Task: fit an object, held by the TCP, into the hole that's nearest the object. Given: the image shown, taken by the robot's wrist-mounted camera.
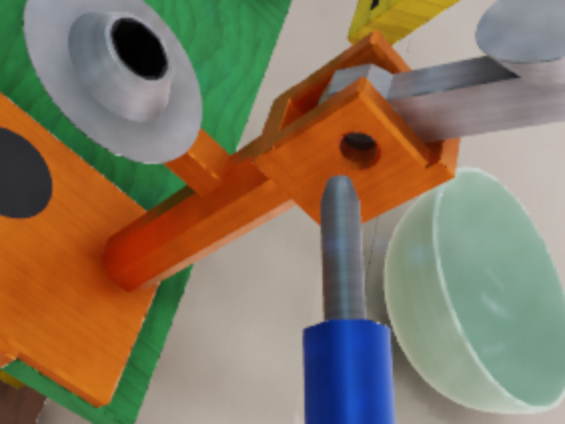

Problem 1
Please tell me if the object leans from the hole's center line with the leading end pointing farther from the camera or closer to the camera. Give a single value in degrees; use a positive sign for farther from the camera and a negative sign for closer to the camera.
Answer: -14.9

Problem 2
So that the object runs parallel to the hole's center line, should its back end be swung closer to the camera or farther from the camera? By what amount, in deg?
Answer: 14.9° closer

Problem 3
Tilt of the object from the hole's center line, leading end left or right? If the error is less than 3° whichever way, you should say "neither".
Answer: Left

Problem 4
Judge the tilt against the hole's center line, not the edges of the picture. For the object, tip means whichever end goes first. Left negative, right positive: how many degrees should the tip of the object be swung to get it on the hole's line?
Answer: 15.3°

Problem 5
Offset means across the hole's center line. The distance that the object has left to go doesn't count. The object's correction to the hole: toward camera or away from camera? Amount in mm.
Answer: Away from camera, 8.1 mm.

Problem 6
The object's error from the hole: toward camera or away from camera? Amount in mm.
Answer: Toward camera, 8.1 mm.
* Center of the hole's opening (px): (357, 150)
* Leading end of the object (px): (339, 180)
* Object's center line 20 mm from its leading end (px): (344, 304)
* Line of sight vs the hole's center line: 41.6°
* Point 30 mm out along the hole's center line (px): (322, 283)
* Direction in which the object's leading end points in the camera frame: [-0.02, -0.95, 0.31]
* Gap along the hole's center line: 16.5 mm
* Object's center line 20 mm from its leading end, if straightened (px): (311, 280)
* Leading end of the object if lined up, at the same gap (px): (339, 219)
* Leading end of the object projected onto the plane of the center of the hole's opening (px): (357, 110)
